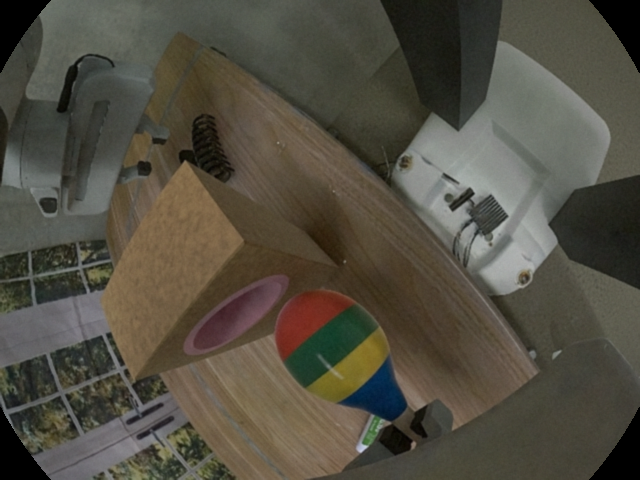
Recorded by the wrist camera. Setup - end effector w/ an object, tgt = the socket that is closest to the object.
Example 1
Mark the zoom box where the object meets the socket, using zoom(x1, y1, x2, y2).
zoom(190, 170, 490, 470)
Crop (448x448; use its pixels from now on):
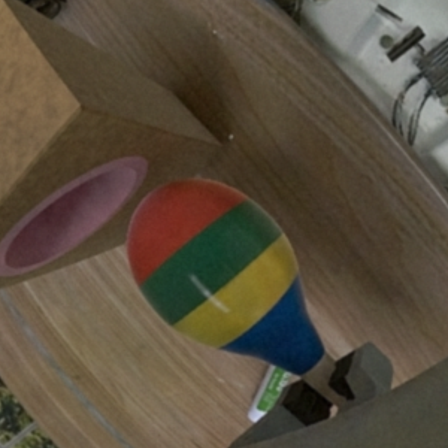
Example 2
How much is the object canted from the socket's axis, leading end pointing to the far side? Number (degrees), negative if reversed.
4
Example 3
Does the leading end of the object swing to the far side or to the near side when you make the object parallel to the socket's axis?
near side
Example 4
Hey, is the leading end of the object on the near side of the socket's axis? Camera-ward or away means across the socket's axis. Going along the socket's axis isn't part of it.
no
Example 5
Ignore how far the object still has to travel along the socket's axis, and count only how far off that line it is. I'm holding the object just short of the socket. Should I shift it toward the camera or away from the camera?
I should shift it toward the camera.
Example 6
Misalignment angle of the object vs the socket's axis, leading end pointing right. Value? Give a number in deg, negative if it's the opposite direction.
0
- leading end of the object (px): (150,195)
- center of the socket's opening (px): (73,221)
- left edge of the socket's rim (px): (13,268)
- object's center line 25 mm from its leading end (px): (192,241)
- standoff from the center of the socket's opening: 8.6 mm
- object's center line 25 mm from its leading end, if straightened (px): (192,242)
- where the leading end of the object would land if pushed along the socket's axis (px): (137,179)
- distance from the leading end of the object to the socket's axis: 31.6 mm
